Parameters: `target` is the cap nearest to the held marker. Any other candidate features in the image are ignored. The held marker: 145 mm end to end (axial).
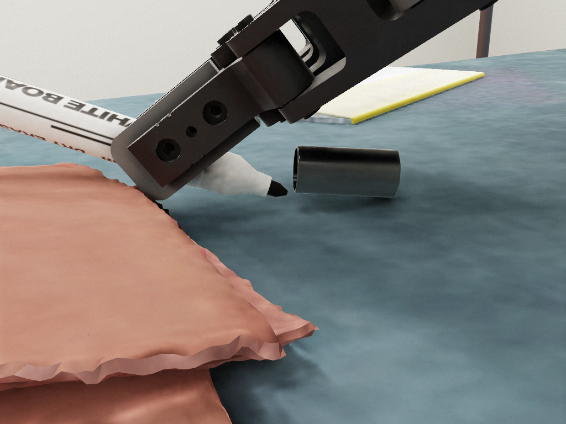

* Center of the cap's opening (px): (295, 169)
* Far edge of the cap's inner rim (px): (293, 169)
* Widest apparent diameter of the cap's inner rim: 42 px
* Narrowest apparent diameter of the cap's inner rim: 4 px
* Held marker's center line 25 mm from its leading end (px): (208, 167)
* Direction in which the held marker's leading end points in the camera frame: [0.94, 0.30, 0.14]
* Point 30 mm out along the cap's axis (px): (197, 164)
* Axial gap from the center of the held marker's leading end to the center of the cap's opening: 0.0025 m
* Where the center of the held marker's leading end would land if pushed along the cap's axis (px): (295, 193)
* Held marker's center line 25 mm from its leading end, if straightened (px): (204, 189)
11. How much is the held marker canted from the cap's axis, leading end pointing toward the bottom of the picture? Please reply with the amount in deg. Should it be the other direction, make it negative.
15.4
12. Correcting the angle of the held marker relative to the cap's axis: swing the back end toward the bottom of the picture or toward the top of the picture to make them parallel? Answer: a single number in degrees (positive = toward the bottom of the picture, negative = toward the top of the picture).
15.4
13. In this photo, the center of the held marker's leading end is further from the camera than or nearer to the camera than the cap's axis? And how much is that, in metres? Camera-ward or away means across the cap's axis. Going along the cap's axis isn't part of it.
Can't tell exactly from this view: somewhere between 0.0050 m nearer and 0.0090 m further. A closer look or another angle would help.
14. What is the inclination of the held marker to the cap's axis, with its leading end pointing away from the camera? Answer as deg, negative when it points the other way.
2.8
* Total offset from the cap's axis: 0.0077 m
